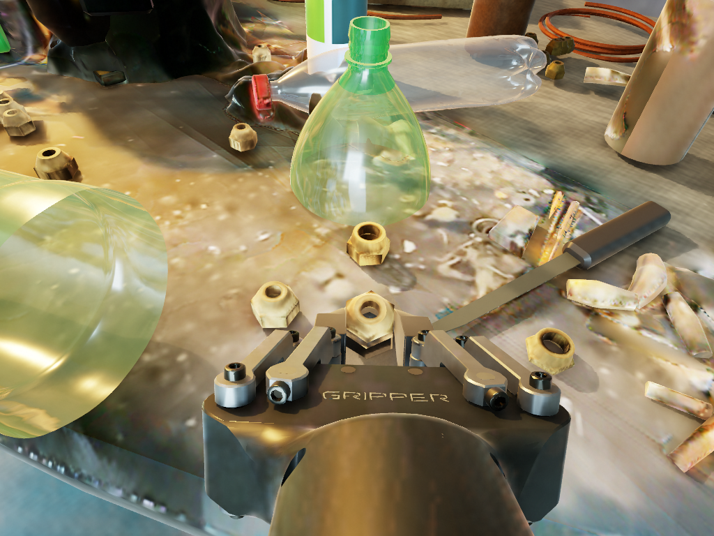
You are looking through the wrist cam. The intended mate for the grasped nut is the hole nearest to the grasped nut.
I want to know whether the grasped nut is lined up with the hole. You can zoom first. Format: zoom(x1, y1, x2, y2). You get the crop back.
zoom(310, 260, 420, 370)
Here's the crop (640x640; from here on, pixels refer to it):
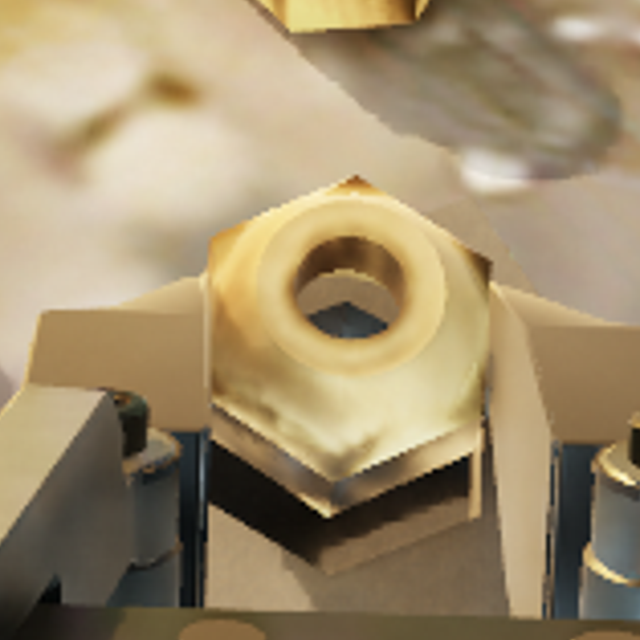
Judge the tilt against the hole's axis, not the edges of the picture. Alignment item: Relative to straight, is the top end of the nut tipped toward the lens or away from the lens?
The top end is tipped 15.7° toward the lens.
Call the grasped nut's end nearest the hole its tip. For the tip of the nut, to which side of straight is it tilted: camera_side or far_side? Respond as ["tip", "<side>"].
["tip", "far_side"]
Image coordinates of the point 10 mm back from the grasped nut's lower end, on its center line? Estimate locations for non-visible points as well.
(345, 325)
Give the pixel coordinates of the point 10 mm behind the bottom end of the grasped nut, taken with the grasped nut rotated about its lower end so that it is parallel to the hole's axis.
(345, 296)
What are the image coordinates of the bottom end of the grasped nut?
(339, 367)
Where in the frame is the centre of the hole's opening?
(338, 432)
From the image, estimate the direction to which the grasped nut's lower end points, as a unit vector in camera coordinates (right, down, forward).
[-0.03, 0.46, 0.89]
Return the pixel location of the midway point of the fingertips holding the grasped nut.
(341, 299)
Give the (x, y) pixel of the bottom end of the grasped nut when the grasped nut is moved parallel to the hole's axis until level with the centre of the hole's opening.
(335, 405)
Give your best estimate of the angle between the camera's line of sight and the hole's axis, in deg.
35.2
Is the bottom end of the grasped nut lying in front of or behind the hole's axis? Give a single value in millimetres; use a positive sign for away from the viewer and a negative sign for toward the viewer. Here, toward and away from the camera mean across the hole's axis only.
3
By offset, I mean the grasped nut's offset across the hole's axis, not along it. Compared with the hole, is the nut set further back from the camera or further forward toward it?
Further back
